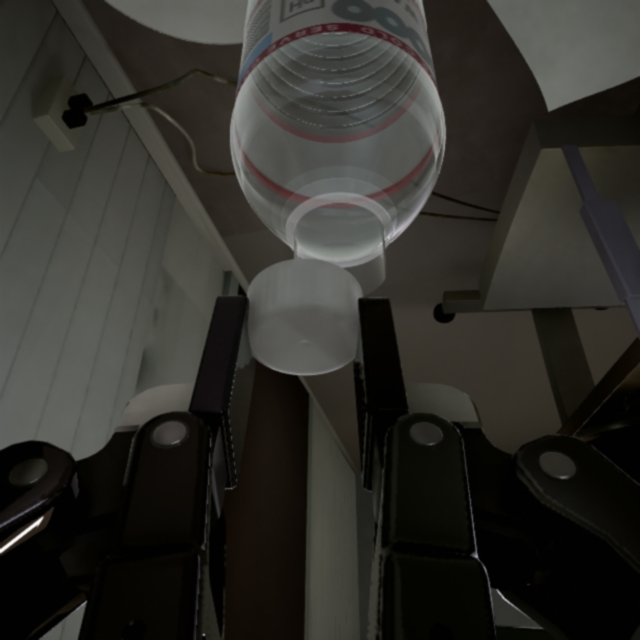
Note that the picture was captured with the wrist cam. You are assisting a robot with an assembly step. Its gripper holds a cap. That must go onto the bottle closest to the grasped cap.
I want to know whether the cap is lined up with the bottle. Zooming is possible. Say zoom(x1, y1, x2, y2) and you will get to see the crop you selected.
zoom(100, 80, 440, 420)
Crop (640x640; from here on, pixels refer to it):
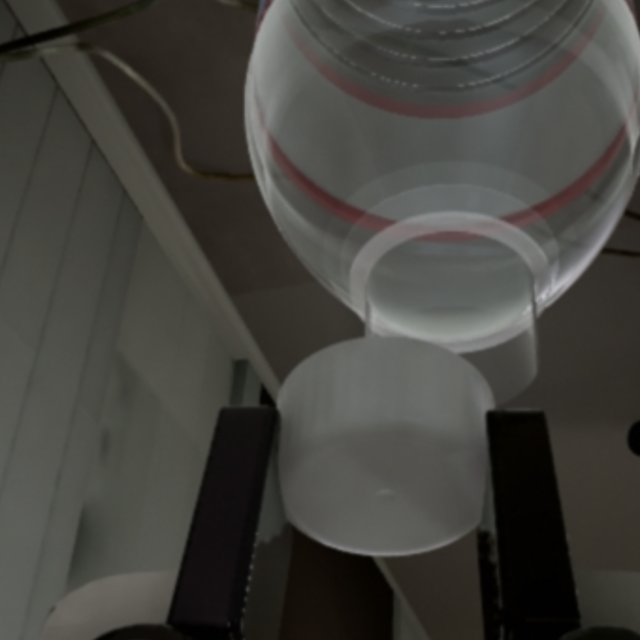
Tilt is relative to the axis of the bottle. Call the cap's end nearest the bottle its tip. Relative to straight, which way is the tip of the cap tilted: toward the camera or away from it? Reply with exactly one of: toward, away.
away
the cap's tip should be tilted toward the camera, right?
yes
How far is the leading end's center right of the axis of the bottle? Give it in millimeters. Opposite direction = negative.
-8.5
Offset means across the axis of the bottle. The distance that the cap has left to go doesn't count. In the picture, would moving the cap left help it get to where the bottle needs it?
No
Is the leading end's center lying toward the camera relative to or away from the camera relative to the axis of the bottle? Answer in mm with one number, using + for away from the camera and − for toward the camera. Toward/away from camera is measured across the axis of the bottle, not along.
-3.5
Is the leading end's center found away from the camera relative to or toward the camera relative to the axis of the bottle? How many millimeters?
toward, 3.5 mm
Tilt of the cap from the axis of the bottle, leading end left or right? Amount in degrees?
left, 1°
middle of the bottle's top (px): [450, 292]
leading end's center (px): [386, 415]
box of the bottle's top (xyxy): [348, 217, 551, 356]
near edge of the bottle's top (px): [453, 217]
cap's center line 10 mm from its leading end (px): [385, 477]
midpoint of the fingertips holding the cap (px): [385, 473]
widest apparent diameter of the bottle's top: 204 px
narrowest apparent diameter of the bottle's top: 138 px
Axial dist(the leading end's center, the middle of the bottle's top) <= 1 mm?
no
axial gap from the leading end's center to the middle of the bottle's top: 23.7 mm
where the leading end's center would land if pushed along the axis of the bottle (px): [389, 275]
